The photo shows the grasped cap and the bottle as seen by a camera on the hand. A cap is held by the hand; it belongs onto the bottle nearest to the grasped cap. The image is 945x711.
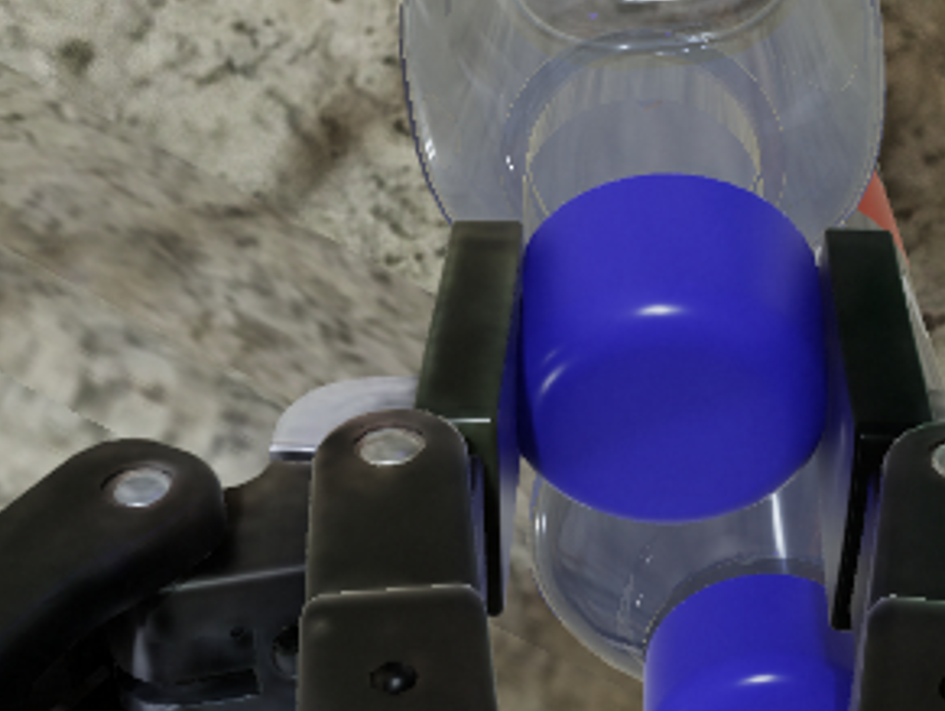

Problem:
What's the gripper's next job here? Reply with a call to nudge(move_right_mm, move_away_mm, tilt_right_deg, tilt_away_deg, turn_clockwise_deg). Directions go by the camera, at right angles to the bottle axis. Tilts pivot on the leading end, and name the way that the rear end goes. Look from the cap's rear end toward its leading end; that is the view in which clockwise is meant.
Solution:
nudge(-2.6, -5.9, 0, -16, 0)
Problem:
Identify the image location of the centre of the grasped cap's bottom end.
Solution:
(667, 293)
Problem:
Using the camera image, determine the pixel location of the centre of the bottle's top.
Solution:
(641, 214)
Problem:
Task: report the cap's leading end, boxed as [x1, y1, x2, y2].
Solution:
[515, 171, 820, 401]
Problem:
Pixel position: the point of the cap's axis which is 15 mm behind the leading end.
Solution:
(667, 398)
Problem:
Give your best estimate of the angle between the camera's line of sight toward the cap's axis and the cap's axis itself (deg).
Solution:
41
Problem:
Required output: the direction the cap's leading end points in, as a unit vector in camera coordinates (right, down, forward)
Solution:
[0.05, -0.69, 0.73]
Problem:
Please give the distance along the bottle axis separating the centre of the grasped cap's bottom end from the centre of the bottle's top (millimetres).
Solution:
6.5
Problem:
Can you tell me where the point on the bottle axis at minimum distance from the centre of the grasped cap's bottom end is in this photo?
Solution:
(641, 240)
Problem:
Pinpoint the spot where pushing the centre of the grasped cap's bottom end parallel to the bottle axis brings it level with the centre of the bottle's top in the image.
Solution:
(667, 266)
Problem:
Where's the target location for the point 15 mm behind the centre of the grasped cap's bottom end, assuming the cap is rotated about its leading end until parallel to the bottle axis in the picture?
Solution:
(668, 363)
